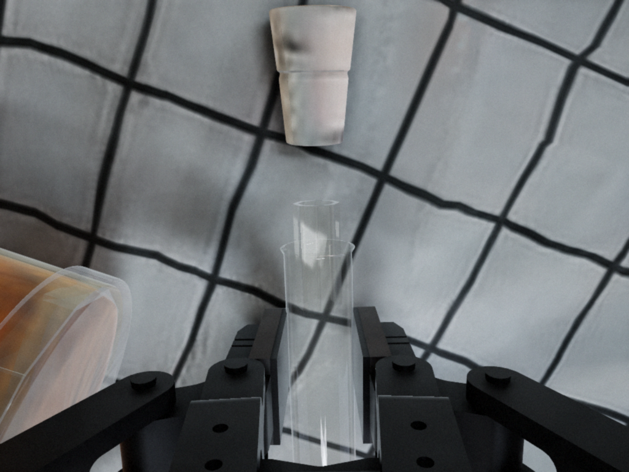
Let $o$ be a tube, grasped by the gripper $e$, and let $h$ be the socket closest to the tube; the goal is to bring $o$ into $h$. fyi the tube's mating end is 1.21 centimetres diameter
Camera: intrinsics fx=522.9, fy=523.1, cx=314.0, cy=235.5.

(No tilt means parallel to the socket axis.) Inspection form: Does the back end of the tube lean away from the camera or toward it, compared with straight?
The back end leans 6° toward the camera.
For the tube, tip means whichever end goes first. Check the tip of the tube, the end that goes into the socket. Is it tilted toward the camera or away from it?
Away from it
